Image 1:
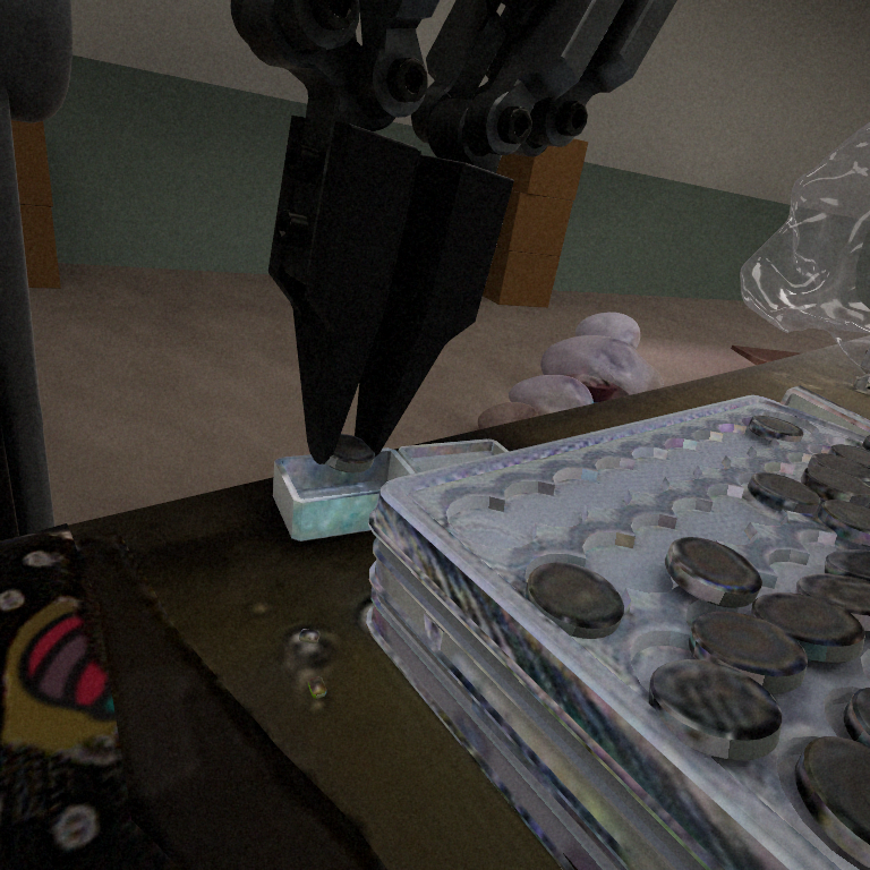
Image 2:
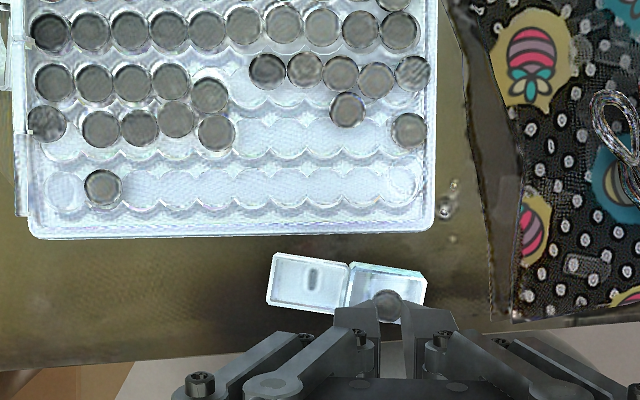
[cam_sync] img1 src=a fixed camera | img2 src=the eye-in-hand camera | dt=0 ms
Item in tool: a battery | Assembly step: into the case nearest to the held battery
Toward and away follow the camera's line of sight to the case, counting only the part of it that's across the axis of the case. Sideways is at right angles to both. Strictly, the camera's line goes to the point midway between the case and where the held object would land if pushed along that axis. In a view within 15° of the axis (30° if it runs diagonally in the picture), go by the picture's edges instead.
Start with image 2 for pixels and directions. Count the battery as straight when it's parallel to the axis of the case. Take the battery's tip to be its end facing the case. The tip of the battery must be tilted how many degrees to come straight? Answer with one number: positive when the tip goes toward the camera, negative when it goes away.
+8°
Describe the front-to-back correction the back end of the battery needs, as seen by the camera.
Leaning away from the camera
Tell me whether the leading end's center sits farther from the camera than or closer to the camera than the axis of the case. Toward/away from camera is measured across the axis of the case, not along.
Farther
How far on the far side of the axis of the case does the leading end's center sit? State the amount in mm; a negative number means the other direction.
+2.1
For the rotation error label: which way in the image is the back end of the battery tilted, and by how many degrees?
Left, 3°
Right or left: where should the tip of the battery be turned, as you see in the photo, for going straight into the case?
left
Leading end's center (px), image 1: (344, 459)
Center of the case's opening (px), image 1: (350, 472)
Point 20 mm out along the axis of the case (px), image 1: (359, 381)
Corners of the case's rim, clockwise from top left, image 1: (280, 460), (390, 450), (419, 485), (300, 499)
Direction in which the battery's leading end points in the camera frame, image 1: [-0.30, 0.86, 0.42]
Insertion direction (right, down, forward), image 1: [-0.15, 0.90, 0.42]
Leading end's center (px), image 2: (386, 304)
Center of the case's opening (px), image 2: (385, 297)
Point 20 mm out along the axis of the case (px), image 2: (394, 315)
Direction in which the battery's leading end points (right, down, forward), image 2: [0.05, -0.05, 1.00]
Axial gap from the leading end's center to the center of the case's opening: 1.9 mm
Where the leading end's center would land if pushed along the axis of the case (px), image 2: (386, 303)
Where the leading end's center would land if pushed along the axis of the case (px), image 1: (343, 467)
